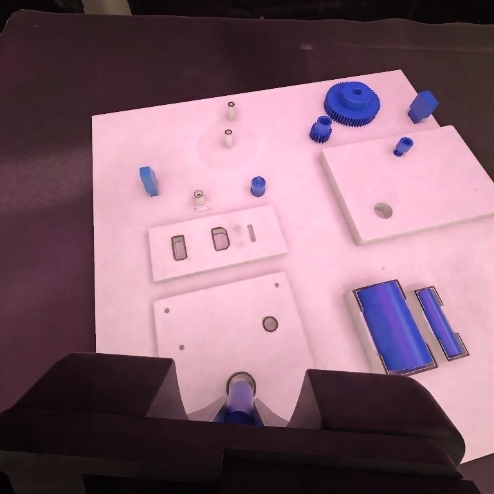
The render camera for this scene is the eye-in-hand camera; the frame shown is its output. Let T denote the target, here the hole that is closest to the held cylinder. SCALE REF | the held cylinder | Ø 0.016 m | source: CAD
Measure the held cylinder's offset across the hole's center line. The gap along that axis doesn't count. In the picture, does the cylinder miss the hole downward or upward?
It misses downward in the picture.
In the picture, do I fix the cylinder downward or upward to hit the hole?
Fix it upward in the picture.
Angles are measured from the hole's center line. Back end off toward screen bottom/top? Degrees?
Toward screen bottom, 9.9°
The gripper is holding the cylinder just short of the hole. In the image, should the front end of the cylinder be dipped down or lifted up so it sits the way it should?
down
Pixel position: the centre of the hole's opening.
(241, 388)
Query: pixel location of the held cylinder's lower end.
(241, 393)
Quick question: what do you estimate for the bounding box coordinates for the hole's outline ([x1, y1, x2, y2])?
[229, 374, 253, 402]
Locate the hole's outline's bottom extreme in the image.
(241, 402)
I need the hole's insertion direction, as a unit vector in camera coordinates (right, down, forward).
[-0.02, 0.37, 0.93]
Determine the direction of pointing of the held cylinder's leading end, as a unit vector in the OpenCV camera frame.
[0.00, 0.21, 0.98]
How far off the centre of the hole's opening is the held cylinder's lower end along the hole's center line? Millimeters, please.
Hard to tell from nearly end-on: roughly 0 to 18 mm. A side view would help.
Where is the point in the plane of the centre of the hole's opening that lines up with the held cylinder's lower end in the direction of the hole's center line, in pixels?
(241, 390)
